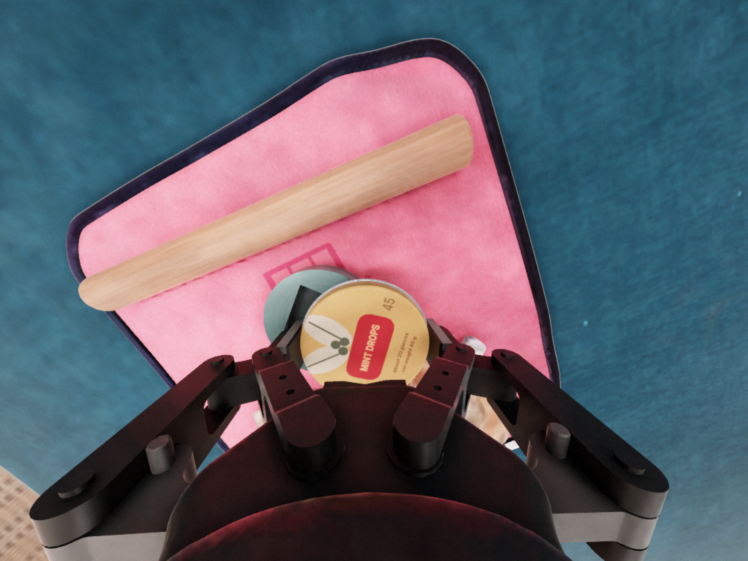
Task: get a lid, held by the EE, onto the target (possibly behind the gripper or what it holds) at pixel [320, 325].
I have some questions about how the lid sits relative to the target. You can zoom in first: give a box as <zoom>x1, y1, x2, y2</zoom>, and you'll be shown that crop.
<zoom>170, 160, 500, 490</zoom>
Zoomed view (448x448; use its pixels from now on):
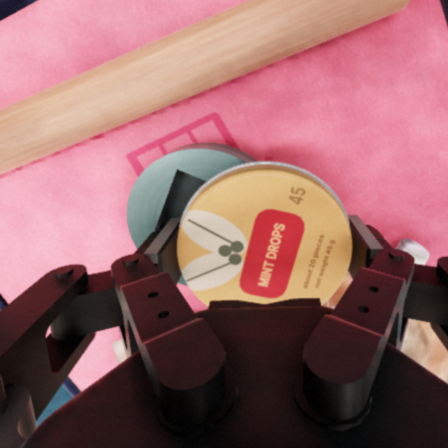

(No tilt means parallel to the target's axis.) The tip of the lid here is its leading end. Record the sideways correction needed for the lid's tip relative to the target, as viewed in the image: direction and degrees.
Right, 3°

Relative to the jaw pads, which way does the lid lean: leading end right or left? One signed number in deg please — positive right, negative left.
0
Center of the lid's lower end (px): (265, 243)
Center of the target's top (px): (204, 224)
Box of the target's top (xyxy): [126, 148, 283, 289]
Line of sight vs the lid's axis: 30 degrees
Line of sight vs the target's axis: 31 degrees
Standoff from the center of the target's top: 7.0 mm
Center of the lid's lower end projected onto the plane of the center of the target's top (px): (266, 235)
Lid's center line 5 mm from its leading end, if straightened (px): (264, 249)
